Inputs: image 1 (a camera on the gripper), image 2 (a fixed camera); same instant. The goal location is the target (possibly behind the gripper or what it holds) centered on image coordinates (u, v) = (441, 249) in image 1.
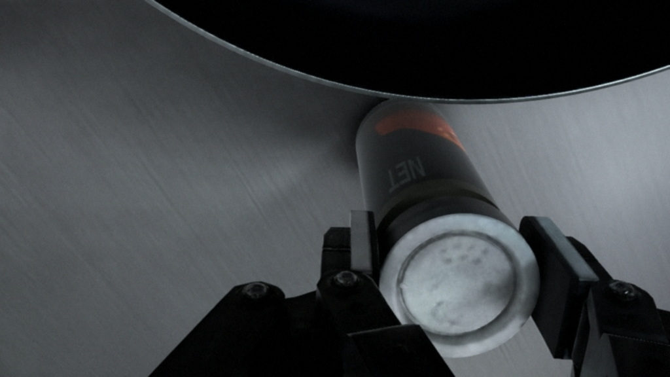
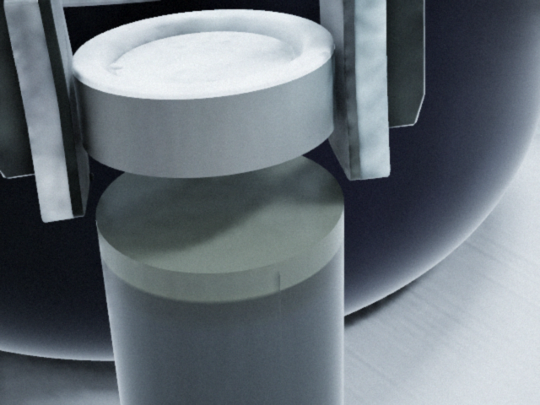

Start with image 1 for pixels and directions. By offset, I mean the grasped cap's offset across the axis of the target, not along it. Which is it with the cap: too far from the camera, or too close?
Too close to the camera, 3 mm.

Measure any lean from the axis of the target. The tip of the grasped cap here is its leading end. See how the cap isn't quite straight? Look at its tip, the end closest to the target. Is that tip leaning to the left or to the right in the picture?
Left

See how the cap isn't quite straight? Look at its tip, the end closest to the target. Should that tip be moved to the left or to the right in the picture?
Right

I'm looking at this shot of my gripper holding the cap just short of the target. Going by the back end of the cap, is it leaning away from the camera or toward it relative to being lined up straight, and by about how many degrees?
Toward the camera, 5.1°

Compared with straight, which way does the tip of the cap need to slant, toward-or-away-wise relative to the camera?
Toward the camera

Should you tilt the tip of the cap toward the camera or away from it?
toward
